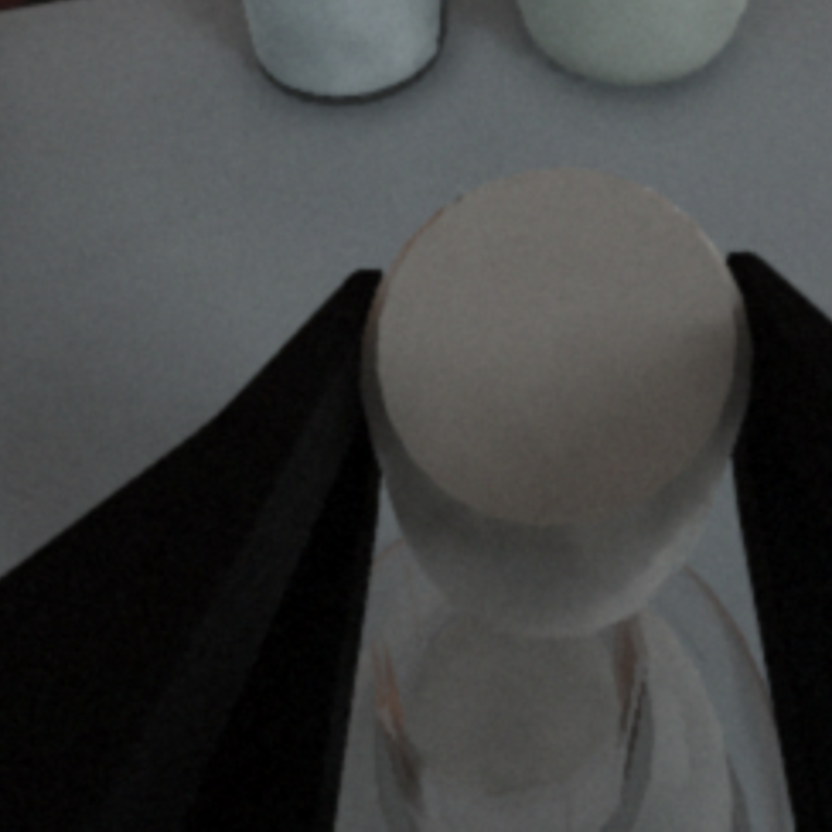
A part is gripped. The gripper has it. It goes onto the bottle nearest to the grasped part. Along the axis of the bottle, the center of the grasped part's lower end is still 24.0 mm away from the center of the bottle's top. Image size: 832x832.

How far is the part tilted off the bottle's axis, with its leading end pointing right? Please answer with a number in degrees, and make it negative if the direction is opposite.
0

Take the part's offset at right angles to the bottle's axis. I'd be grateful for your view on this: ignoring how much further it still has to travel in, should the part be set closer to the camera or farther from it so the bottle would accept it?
closer

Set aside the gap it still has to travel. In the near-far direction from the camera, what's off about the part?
It's too far from the camera.

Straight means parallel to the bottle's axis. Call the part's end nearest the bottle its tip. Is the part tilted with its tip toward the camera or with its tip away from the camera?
It's tilted 10° with its tip away from the camera.

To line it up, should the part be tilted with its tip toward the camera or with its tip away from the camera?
Tilt it 10° with its tip toward the camera.

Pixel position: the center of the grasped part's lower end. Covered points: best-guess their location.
[553, 444]

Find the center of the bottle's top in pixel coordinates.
[509, 643]

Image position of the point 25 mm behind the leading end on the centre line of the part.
[554, 349]

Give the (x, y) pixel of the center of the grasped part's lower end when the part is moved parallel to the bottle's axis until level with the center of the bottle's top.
[552, 544]

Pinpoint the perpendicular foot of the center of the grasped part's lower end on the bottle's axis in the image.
[503, 549]

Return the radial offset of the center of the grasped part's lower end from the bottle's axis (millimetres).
13 mm
